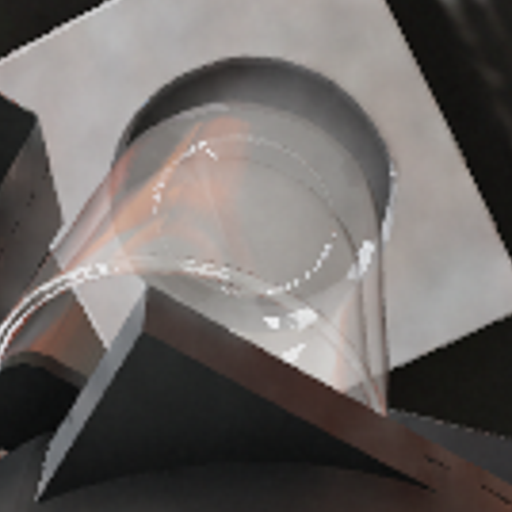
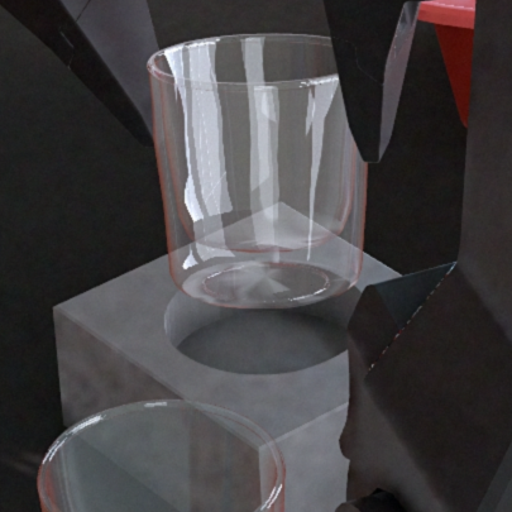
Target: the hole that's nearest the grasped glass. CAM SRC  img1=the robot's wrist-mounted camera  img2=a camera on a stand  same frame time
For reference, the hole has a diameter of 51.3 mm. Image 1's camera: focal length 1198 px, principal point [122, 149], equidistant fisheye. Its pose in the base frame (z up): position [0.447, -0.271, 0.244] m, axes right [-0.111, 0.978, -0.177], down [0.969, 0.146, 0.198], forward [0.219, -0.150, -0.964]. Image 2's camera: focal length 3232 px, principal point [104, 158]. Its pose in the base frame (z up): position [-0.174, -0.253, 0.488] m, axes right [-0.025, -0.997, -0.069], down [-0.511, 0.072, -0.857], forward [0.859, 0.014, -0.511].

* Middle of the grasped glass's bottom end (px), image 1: [243, 216]
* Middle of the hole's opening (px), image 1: [251, 197]
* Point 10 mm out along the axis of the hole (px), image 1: [247, 211]
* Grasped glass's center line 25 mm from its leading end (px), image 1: [220, 298]
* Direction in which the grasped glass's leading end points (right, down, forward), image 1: [0.23, -0.46, 0.86]
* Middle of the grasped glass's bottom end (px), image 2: [266, 285]
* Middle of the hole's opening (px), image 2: [266, 316]
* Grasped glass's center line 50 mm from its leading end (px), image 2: [260, 90]
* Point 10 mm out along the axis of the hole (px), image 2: [264, 283]
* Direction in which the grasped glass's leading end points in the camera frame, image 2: [0.04, 0.97, 0.25]
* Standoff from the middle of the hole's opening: 0.0084 m
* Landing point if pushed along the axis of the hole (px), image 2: [267, 313]
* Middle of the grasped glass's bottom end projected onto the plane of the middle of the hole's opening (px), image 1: [247, 204]

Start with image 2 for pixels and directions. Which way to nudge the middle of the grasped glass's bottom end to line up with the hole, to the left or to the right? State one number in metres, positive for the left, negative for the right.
0.0005

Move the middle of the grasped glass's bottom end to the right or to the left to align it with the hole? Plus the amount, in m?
Left, 0.0005 m

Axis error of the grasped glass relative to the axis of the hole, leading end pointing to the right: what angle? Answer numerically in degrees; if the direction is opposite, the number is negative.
-1

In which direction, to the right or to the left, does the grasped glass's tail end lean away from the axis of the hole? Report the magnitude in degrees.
Right, 1 deg

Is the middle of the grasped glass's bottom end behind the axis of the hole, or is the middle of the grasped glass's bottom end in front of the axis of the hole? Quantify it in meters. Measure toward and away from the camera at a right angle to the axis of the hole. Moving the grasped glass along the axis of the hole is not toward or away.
Behind, 0.0013 m

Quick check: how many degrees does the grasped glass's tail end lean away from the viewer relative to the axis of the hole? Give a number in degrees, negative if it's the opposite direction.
16

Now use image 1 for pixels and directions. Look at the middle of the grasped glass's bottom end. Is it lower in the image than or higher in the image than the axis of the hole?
Lower

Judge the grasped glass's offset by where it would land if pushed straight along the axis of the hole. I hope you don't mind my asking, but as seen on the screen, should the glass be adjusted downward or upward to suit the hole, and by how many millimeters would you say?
Upward, 1.2 mm
